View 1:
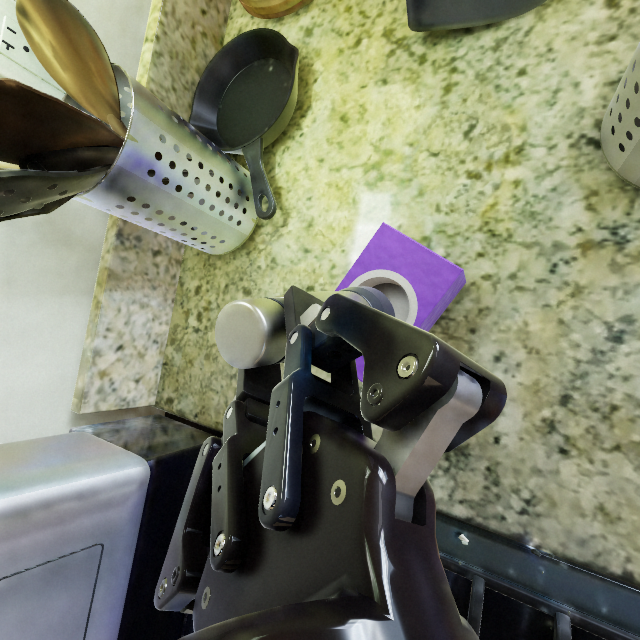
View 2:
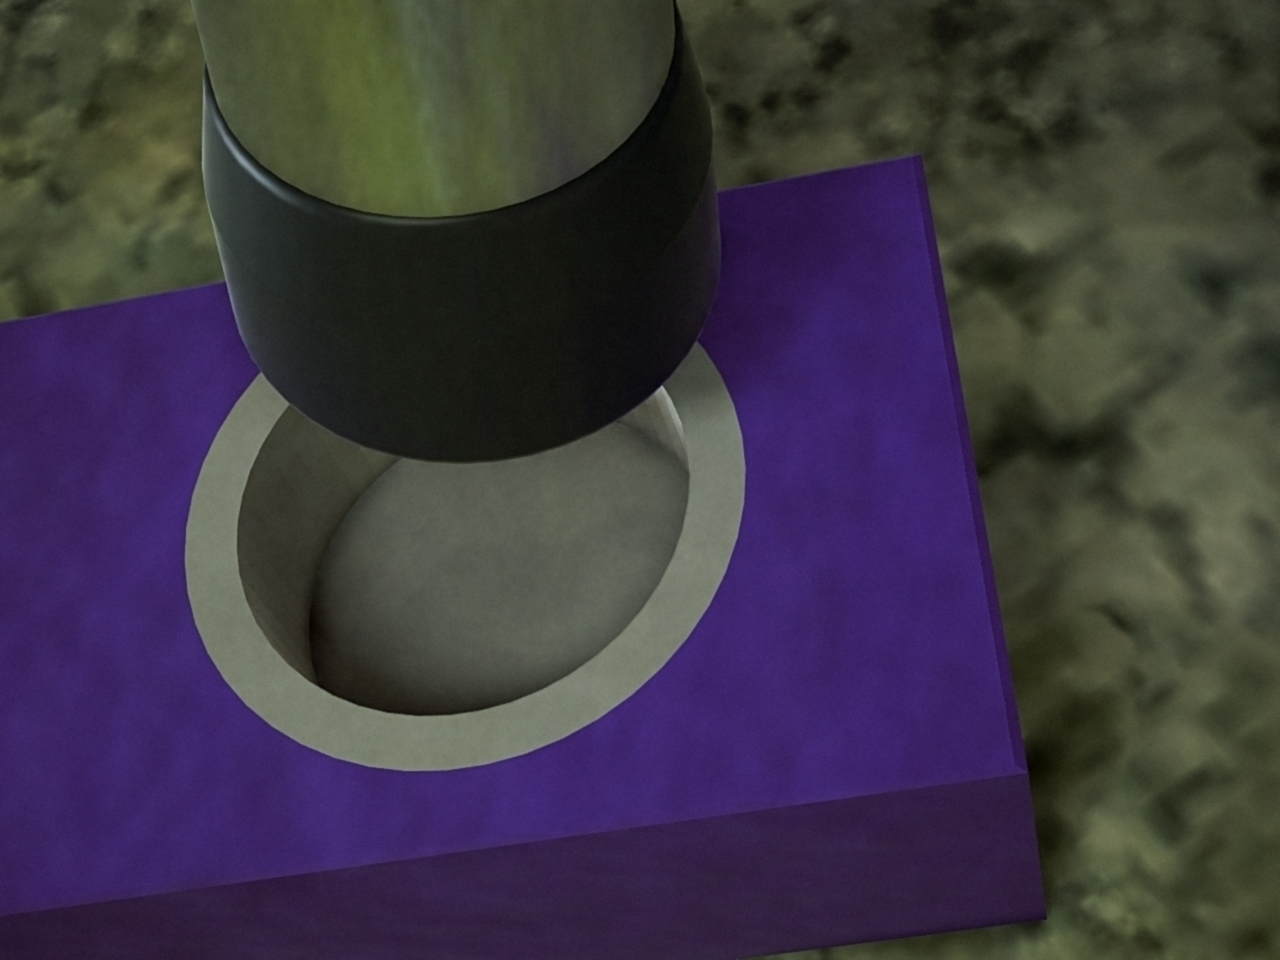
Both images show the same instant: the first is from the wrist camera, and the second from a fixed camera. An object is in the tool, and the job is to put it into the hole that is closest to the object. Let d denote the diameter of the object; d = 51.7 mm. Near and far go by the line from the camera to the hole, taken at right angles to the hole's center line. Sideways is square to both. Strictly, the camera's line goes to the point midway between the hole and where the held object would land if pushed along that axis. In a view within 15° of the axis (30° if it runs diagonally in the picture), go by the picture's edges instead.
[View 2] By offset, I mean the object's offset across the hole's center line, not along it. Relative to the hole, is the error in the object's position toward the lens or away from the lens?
Away from the lens
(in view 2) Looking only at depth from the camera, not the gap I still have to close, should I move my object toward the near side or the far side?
Toward the near side.
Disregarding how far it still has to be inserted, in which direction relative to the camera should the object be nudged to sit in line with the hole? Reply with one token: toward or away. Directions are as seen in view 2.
toward
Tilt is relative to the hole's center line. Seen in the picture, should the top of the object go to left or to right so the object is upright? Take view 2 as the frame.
left
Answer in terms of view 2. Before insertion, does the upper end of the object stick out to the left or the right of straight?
right
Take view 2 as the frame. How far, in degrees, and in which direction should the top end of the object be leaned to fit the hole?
10° to the left
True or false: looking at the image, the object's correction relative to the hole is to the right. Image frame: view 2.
False
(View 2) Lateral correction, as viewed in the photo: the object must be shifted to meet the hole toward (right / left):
Left
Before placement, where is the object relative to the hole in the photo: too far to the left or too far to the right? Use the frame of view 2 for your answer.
It's too far to the right.
